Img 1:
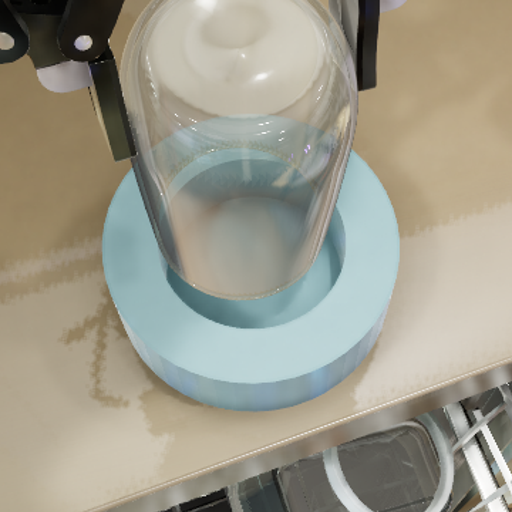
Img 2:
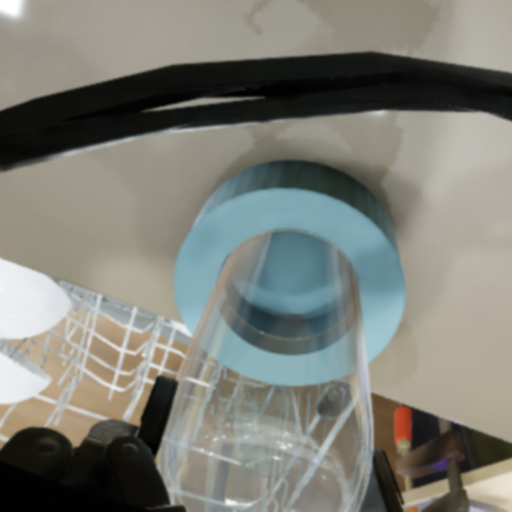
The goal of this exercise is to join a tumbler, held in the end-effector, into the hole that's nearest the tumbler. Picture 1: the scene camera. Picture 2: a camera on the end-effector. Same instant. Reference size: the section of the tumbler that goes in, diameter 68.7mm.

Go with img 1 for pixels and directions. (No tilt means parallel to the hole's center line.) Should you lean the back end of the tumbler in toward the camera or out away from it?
away
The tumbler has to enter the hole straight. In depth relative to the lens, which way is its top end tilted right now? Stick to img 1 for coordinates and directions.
Toward the lens
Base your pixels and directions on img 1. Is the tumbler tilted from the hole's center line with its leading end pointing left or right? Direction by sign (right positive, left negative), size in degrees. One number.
-2
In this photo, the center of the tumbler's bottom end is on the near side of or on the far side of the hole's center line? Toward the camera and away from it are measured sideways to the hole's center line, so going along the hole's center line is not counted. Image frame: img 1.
Far side
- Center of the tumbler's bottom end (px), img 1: (240, 221)
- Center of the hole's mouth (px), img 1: (252, 241)
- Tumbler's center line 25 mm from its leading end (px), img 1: (240, 192)
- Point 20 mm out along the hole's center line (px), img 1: (251, 218)
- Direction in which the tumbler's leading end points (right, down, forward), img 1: [-0.12, 0.30, 0.95]
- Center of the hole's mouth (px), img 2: (287, 296)
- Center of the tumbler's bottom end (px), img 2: (289, 286)
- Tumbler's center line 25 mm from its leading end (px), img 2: (284, 319)
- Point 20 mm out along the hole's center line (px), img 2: (283, 320)
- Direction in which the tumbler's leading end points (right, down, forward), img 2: [0.08, -0.49, 0.87]
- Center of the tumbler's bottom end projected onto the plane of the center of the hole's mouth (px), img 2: (289, 282)
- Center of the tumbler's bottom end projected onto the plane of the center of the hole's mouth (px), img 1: (241, 225)
